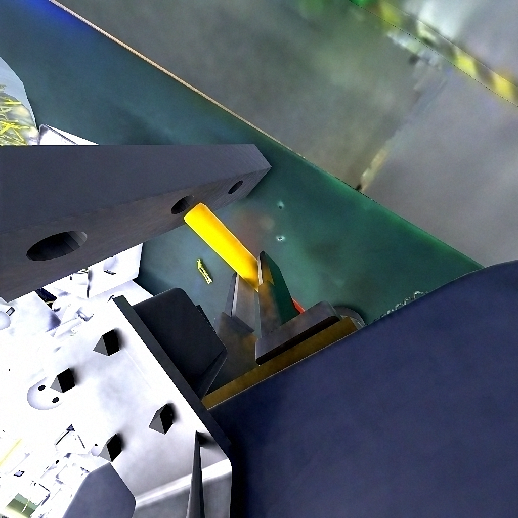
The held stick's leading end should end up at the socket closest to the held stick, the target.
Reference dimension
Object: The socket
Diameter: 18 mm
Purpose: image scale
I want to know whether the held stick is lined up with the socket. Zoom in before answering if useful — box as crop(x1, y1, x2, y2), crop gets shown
crop(160, 170, 280, 290)
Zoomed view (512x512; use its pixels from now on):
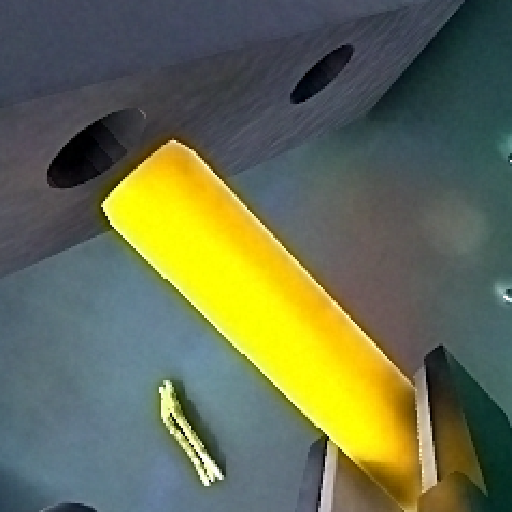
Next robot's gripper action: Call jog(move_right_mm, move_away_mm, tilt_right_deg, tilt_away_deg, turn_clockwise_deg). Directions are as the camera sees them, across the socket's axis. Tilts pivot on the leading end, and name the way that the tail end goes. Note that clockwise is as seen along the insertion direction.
jog(-2.3, 0.0, -4, -13, 0)
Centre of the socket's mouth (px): (98, 149)
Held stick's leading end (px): (138, 173)
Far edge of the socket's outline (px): (112, 165)
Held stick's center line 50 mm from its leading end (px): (355, 394)
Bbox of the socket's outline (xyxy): [46, 108, 146, 188]
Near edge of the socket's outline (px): (81, 130)
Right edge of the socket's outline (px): (145, 113)
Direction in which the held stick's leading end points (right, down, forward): [-0.64, -0.69, -0.33]
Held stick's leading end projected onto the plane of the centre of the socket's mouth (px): (110, 140)
